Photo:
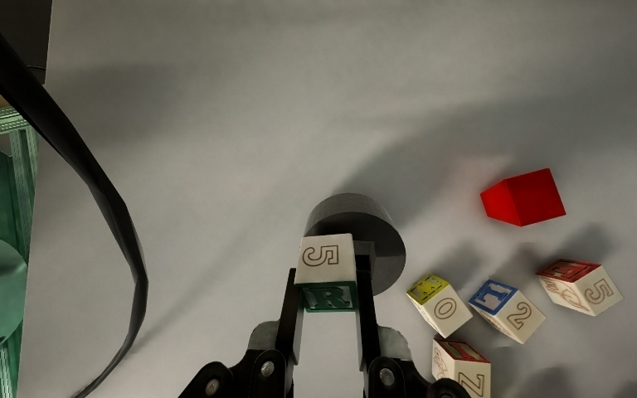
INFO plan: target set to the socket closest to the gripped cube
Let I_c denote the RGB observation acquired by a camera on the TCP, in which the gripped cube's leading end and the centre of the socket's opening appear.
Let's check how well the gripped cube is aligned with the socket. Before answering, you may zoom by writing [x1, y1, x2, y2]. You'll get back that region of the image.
[250, 170, 410, 330]
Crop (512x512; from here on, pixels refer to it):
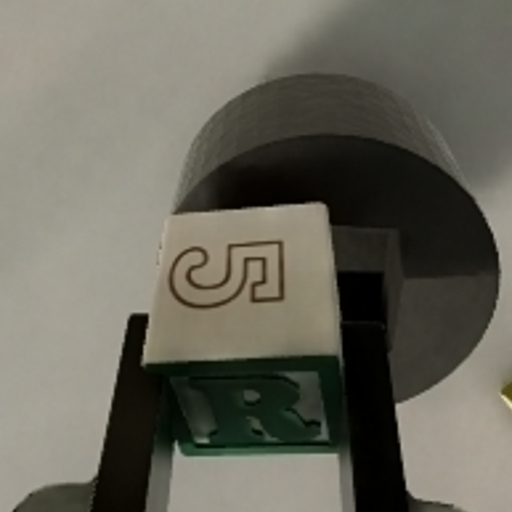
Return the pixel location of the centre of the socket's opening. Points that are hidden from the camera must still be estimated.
(324, 289)
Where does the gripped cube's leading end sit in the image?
(255, 259)
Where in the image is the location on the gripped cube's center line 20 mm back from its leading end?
(253, 351)
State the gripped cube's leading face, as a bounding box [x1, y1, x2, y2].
[163, 199, 340, 310]
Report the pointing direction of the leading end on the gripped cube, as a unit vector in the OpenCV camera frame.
[0.07, -0.60, 0.80]
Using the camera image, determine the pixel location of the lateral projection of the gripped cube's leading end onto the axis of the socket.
(327, 311)
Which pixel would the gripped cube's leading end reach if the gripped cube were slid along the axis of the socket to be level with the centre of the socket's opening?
(256, 239)
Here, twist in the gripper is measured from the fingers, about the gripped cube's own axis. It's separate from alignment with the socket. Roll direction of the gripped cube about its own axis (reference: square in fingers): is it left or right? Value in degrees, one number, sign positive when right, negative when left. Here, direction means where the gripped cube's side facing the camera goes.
-8
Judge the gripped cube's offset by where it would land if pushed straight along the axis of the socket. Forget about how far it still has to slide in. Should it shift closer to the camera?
No
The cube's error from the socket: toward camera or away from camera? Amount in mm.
Toward camera, 13 mm.
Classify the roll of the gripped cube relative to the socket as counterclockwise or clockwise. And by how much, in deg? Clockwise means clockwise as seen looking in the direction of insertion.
11 deg counterclockwise
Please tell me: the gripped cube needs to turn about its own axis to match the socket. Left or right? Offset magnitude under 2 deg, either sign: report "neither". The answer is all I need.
Right
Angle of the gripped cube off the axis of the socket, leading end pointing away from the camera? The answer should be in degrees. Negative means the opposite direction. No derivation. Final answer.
-15
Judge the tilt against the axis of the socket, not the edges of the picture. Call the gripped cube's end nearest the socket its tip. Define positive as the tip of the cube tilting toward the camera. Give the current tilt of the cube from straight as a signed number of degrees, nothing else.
15
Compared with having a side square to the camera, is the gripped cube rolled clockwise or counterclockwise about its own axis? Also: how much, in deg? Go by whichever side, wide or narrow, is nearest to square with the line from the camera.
10 deg counterclockwise
